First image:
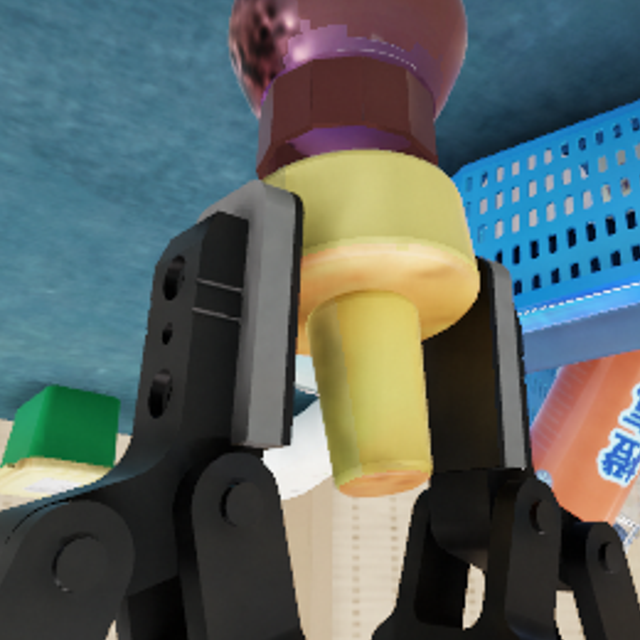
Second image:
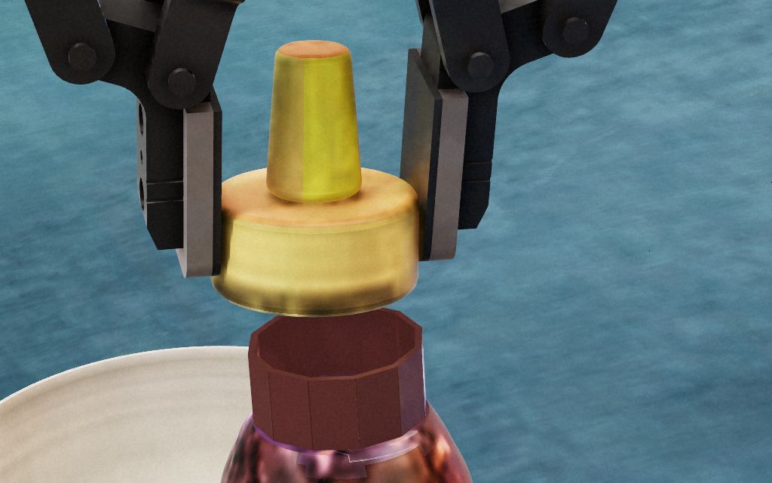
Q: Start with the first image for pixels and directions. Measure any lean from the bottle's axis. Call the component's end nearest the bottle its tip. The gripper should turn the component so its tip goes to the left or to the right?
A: So the tip goes to the right.

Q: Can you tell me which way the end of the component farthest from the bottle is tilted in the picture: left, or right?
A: Right

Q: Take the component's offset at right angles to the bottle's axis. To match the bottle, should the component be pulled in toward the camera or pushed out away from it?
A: Pushed out
